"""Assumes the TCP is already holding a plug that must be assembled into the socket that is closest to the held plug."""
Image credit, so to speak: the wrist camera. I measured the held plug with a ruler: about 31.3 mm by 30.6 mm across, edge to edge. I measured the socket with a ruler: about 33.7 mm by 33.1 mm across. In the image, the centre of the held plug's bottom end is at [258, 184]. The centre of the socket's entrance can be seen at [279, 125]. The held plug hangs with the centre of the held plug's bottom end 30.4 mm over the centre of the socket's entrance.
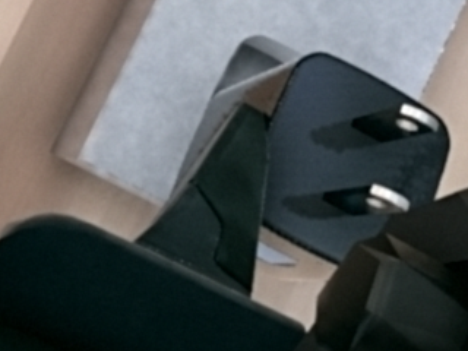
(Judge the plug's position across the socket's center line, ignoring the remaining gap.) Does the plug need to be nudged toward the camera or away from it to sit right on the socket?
Away from it
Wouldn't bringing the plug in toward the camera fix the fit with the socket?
No
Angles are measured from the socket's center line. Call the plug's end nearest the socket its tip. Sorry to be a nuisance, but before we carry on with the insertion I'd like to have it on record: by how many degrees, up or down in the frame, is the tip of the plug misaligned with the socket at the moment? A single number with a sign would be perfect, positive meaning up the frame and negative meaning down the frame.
-8°
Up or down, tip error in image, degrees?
Down 8°
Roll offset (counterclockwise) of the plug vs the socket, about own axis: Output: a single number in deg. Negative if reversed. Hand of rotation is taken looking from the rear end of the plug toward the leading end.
0
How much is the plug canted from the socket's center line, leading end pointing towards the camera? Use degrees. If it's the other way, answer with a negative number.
+2
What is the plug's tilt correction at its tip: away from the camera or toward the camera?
The tip needs 2° away from the camera.
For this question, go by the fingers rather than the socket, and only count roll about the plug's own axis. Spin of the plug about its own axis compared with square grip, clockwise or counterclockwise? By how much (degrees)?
Counterclockwise, 1°
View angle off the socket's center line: 22°
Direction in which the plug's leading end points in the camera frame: [-0.38, 0.08, 0.92]
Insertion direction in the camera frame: [-0.34, -0.07, 0.94]
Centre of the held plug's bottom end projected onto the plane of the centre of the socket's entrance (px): [209, 174]
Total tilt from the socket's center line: 9°
